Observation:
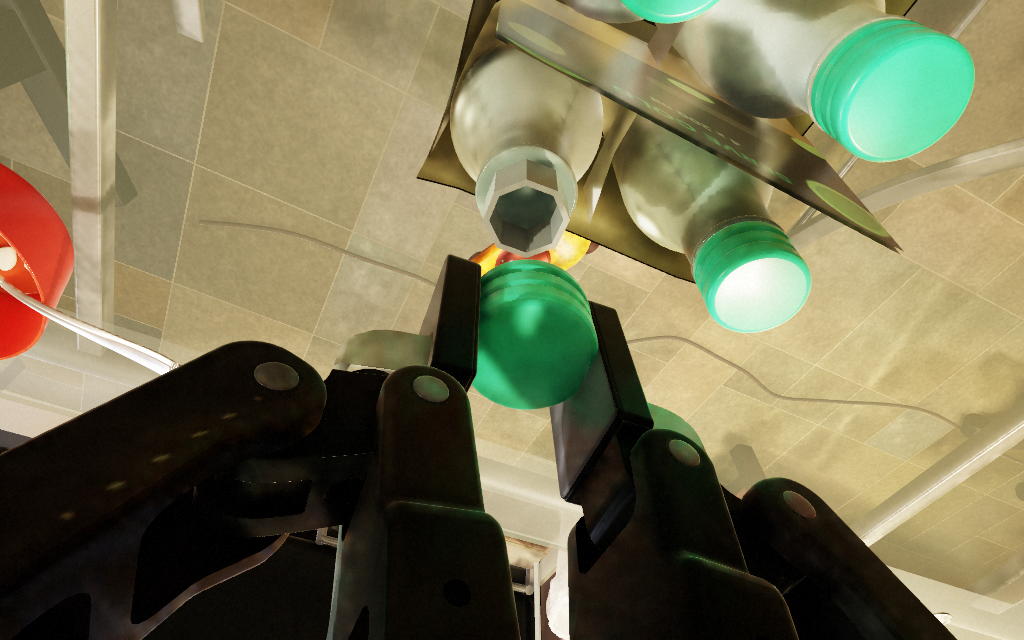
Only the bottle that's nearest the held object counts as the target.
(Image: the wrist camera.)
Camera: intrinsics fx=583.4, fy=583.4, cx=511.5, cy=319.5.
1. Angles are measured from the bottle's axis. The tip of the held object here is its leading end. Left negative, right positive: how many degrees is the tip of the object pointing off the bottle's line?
-2°
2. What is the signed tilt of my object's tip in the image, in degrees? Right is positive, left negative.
-2°
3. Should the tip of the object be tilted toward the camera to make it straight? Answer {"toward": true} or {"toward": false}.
{"toward": true}
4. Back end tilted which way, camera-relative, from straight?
Toward the camera.
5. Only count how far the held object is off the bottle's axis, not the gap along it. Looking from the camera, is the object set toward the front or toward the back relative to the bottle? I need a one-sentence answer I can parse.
It is set toward the back.
